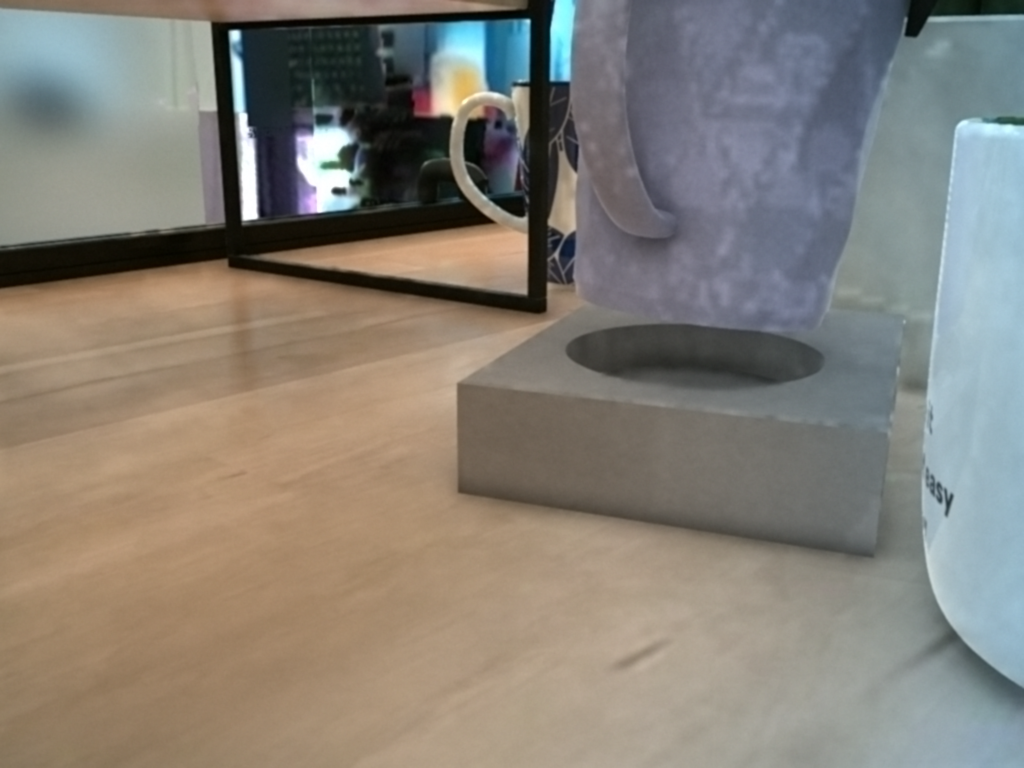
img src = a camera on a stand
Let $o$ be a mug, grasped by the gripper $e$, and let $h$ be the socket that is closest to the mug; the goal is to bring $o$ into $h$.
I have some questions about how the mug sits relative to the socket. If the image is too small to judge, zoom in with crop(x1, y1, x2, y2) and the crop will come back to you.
crop(430, 0, 1010, 580)
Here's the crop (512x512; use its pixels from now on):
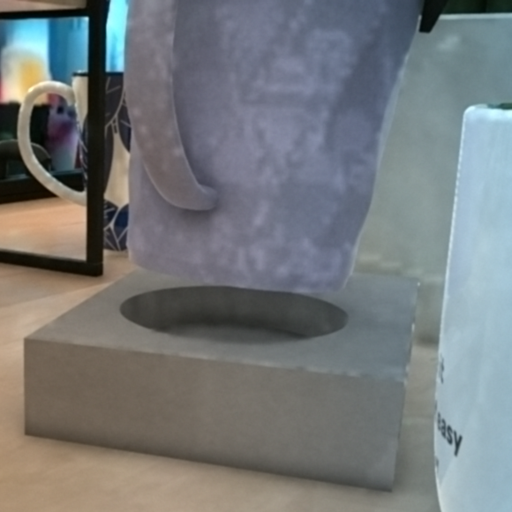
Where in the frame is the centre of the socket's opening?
x=232, y=310
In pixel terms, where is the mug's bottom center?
x=235, y=271
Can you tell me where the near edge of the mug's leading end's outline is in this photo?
x=235, y=286
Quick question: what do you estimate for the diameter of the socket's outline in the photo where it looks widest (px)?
230 px
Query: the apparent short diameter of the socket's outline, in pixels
55 px
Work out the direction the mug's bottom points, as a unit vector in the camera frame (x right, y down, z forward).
[-0.11, 0.97, 0.22]
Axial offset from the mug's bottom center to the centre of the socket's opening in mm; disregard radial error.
12.8 mm
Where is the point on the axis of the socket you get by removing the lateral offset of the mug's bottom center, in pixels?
x=234, y=271
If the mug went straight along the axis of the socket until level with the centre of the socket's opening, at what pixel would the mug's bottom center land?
x=233, y=310
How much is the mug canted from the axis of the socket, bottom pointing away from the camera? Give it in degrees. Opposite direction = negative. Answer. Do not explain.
-4
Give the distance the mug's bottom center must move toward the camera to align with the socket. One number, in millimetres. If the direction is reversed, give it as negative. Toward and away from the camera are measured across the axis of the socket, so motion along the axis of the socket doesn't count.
0.9
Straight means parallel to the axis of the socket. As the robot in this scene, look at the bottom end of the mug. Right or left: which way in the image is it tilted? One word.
left
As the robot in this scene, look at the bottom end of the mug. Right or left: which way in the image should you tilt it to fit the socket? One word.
right
